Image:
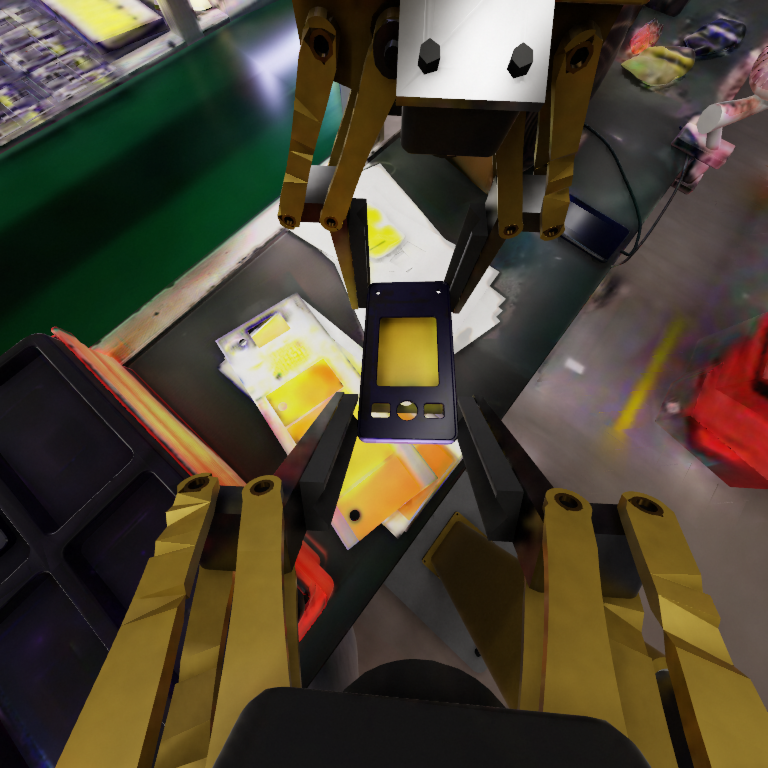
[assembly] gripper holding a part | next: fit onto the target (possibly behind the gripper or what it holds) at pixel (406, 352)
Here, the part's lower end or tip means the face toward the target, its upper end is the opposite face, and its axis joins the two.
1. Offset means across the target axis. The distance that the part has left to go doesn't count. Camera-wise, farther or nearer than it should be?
Nearer
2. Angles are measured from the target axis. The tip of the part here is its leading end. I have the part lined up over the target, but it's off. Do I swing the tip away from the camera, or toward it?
Away from the camera.
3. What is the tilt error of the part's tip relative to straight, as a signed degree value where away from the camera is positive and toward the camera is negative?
-4°
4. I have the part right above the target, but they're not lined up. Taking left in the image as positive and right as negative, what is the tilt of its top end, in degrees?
5°
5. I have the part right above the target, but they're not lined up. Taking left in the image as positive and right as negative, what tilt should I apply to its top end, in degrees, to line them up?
-5°
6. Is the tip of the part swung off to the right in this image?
Yes.
